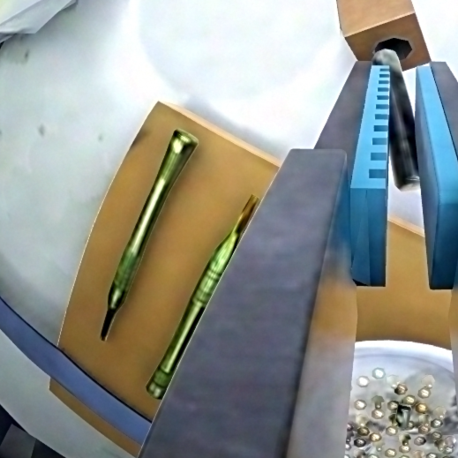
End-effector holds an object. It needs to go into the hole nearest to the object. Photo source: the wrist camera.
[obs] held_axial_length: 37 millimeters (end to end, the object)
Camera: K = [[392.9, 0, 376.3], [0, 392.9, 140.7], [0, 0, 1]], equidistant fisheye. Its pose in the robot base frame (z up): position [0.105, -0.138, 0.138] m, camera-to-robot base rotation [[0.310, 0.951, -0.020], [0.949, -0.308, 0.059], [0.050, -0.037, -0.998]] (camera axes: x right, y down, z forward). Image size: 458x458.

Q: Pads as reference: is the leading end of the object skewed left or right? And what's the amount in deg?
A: 10° left

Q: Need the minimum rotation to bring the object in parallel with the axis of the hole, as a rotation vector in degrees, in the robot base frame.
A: [0, 0, 1]

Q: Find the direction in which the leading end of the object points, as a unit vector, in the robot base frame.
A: [-0.88, 0.15, -0.45]

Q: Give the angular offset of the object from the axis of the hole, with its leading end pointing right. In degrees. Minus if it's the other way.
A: 1

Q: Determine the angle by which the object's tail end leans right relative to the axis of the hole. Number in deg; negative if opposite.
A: -1

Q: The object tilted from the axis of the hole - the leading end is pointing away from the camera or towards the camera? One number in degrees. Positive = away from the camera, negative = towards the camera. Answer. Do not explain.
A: 0

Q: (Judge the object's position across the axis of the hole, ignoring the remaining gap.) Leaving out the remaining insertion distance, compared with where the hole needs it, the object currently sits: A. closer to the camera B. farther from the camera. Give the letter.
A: A
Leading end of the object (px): (384, 55)
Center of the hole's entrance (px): (392, 50)
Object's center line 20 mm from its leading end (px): (397, 119)
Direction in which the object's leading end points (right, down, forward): [-0.15, -0.87, 0.48]
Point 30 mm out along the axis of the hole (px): (417, 147)
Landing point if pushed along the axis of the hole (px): (382, 48)
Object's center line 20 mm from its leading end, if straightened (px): (399, 118)
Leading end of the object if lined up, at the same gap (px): (394, 58)
